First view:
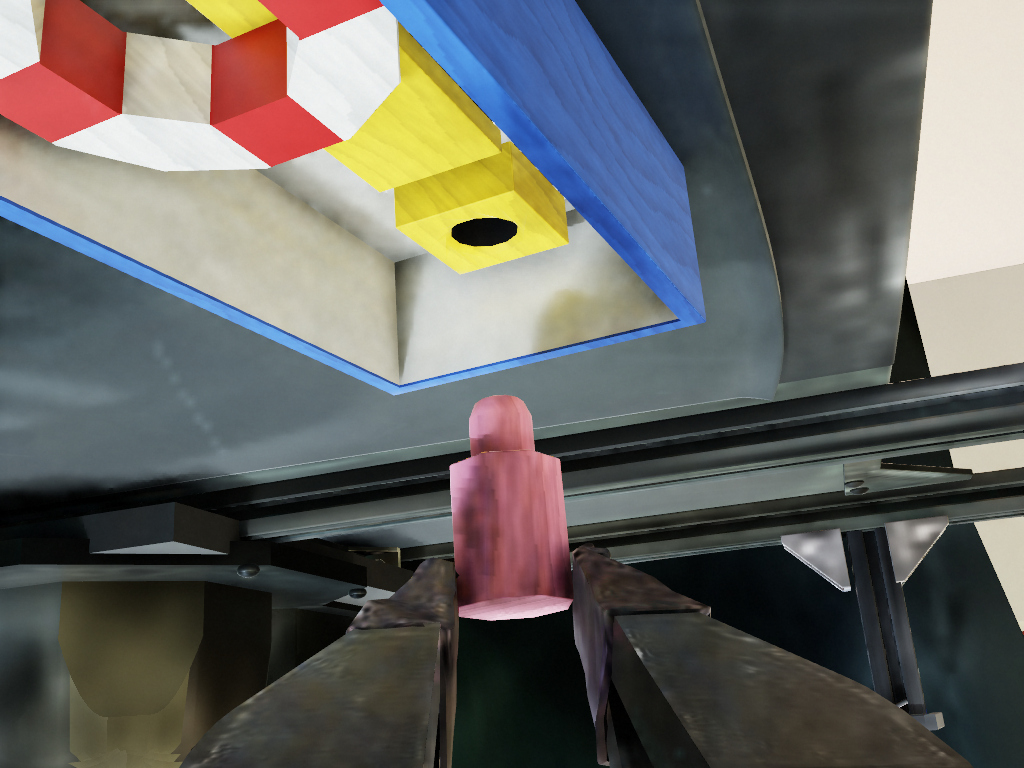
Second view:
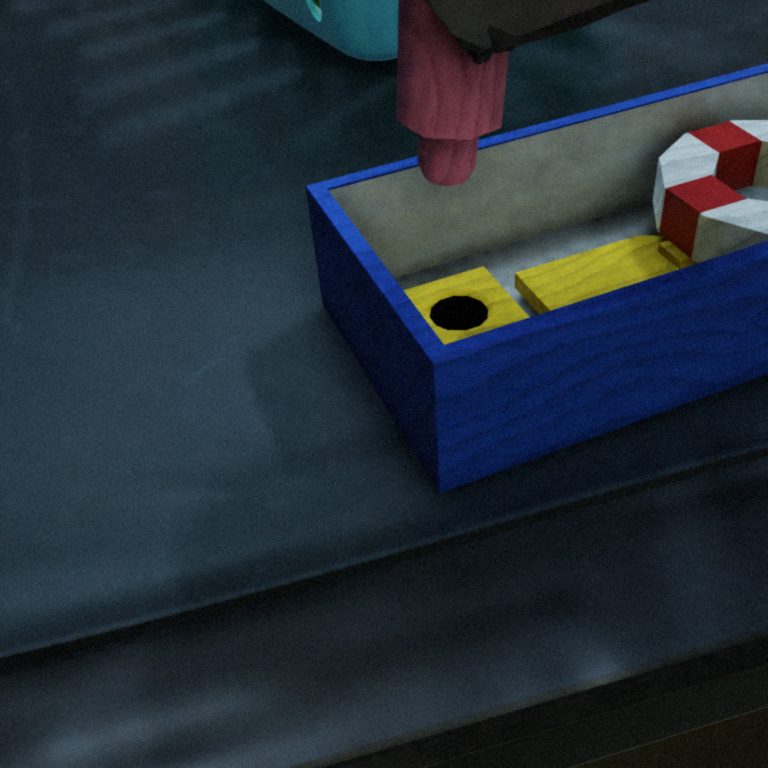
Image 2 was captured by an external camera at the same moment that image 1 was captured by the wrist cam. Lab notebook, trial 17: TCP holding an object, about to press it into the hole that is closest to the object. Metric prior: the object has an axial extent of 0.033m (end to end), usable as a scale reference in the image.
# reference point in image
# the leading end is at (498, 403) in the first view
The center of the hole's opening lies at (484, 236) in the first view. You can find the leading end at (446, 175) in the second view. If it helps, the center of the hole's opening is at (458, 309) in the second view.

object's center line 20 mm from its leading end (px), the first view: (508, 523)
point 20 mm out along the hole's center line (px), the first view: (492, 346)
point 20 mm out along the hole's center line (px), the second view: (457, 220)
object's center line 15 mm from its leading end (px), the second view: (451, 92)
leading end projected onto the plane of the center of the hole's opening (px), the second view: (450, 310)
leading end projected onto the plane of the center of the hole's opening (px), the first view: (486, 241)
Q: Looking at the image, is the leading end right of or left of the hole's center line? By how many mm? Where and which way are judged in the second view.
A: 1.7 mm left
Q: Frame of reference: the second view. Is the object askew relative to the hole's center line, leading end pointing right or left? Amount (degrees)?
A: 4.6 deg left
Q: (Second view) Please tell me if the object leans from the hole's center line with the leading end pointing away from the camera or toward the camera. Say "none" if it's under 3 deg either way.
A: none
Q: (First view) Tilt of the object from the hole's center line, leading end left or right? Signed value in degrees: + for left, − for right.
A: +0.3
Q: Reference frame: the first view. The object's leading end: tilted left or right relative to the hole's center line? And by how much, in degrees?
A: 0.3 deg left
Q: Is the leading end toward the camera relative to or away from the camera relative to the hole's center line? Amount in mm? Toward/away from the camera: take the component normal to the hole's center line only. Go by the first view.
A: 1.7 mm away
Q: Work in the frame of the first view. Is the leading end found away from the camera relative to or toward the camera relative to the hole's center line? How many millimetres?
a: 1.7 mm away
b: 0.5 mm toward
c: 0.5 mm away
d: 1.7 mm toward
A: a
